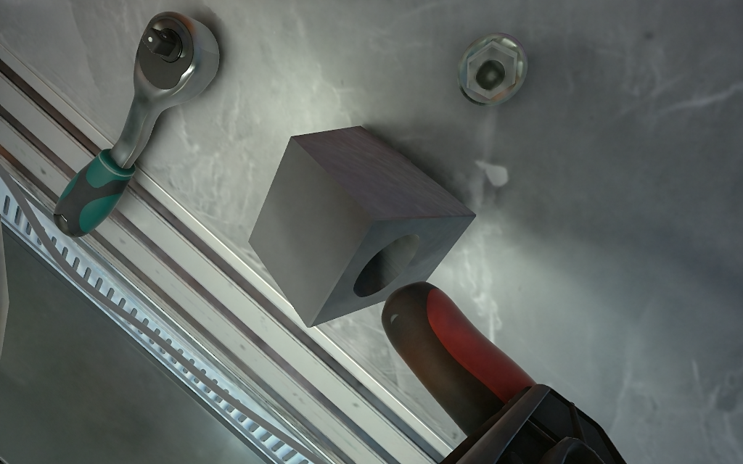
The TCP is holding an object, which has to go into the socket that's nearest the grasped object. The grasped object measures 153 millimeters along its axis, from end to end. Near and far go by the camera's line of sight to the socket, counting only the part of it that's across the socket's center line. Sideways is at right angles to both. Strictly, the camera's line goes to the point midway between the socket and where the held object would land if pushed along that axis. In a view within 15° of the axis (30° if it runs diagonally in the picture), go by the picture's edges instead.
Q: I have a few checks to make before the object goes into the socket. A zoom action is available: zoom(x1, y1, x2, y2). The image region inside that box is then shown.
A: zoom(310, 200, 550, 440)
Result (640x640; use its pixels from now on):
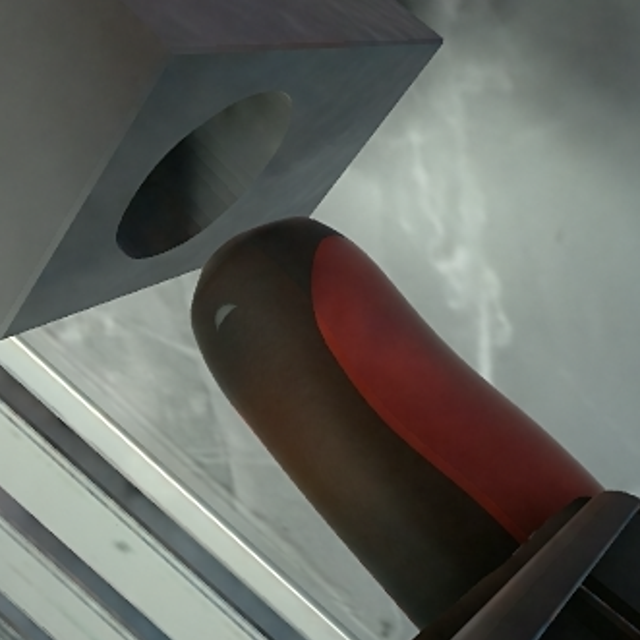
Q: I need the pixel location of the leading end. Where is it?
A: (229, 251)
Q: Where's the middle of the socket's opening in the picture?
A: (208, 178)
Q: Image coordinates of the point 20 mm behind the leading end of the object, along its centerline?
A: (368, 404)
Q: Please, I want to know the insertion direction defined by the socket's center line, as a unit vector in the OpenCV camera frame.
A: [-0.62, -0.64, 0.46]
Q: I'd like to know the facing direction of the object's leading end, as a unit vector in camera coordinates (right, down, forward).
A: [-0.63, -0.65, 0.43]
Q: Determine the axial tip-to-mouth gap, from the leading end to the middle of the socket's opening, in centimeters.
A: 0.76
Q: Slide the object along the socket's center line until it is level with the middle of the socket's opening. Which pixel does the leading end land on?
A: (184, 200)
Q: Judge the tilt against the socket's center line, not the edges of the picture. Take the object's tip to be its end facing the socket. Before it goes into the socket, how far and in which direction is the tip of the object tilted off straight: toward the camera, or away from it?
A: 2° toward the camera
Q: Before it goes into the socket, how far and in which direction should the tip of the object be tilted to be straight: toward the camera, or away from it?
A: 2° away from the camera
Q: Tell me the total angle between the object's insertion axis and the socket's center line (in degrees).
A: 2
